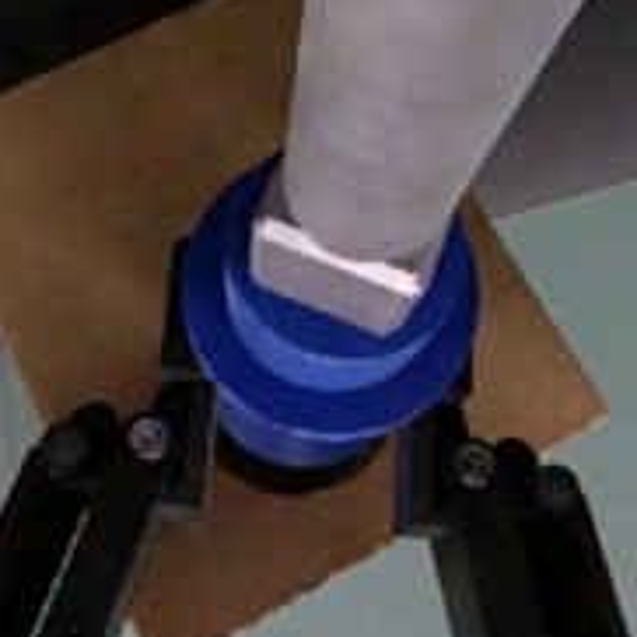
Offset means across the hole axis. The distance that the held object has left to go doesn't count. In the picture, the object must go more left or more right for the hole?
More left
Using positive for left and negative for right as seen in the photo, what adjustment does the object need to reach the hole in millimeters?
+1.1 mm
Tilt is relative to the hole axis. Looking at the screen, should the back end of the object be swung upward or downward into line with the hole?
downward
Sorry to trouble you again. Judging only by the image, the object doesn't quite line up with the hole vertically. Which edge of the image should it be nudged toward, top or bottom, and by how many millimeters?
Bottom, 2.6 mm
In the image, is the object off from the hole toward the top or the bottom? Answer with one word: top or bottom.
top
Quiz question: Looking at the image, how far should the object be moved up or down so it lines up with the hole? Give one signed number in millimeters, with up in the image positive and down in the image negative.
-2.6 mm
